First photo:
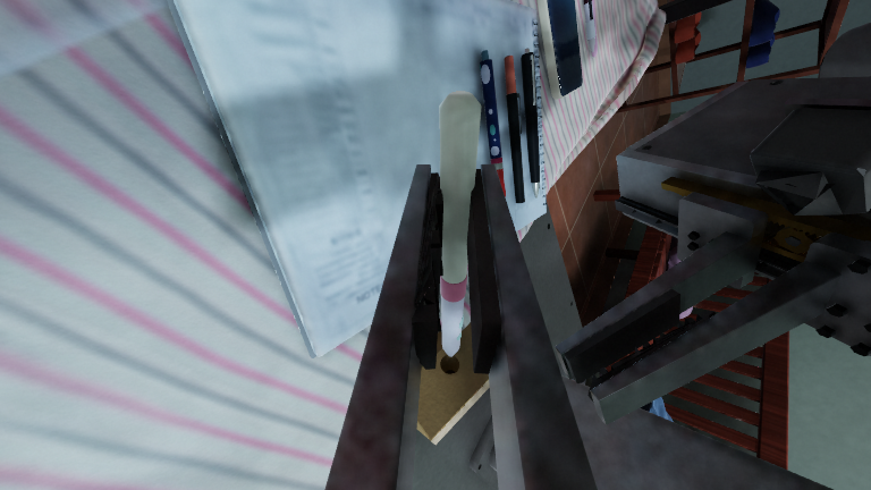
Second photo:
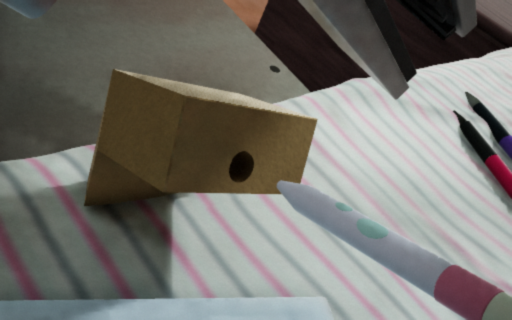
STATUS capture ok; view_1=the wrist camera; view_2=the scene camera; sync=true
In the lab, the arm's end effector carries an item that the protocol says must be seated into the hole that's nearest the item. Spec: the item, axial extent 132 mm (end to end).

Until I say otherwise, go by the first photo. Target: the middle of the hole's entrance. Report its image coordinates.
(449, 364)

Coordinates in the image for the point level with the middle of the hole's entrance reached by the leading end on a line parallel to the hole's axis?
(451, 364)

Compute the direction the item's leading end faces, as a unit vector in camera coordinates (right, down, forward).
[0.02, 0.67, 0.75]

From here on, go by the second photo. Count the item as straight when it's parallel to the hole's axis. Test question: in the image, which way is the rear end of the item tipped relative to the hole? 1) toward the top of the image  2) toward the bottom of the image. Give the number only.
2

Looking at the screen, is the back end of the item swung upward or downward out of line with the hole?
downward

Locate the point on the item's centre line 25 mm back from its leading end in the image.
(334, 216)

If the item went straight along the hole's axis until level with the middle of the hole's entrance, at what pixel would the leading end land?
(240, 165)

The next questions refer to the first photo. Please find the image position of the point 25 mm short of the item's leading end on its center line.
(451, 334)

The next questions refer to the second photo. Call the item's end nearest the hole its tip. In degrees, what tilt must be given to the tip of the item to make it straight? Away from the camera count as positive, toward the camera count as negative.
-3°

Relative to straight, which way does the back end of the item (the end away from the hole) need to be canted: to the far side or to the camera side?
Far side

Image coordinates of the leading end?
(280, 184)

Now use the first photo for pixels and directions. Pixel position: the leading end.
(450, 354)

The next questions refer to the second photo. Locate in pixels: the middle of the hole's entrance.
(241, 166)

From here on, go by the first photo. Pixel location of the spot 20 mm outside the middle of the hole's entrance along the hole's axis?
(449, 354)

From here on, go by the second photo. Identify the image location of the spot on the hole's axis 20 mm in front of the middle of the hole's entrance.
(280, 185)

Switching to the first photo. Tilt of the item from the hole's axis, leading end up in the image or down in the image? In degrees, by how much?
5° down

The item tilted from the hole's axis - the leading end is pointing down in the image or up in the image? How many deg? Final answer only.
5° down

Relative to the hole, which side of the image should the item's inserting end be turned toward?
Right

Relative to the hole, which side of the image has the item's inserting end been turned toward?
Left
